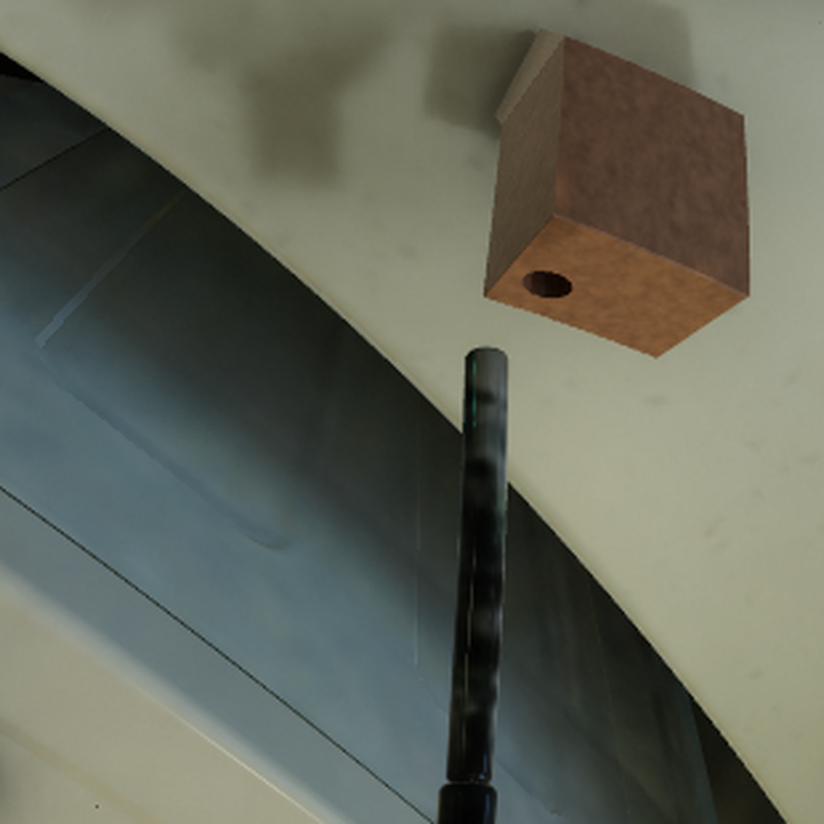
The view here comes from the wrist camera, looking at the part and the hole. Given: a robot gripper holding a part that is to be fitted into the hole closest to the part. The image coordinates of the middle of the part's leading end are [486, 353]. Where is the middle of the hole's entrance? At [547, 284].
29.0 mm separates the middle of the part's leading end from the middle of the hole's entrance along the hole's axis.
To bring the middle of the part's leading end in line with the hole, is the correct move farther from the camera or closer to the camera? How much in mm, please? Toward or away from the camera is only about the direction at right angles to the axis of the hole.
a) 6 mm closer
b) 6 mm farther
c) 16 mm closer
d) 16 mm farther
d
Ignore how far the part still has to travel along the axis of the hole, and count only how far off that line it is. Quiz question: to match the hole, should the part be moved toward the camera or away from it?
Away from it
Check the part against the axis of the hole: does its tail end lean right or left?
Right
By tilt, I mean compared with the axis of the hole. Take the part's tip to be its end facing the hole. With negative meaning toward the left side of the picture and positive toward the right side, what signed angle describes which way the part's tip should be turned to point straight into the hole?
+5°
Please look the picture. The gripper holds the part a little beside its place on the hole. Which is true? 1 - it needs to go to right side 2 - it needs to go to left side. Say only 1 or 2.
1
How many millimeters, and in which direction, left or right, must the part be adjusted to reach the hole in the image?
11 mm, right
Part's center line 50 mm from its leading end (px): [480, 598]
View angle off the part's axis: 61°
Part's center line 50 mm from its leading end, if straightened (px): [455, 595]
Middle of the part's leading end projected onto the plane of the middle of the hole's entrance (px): [500, 237]
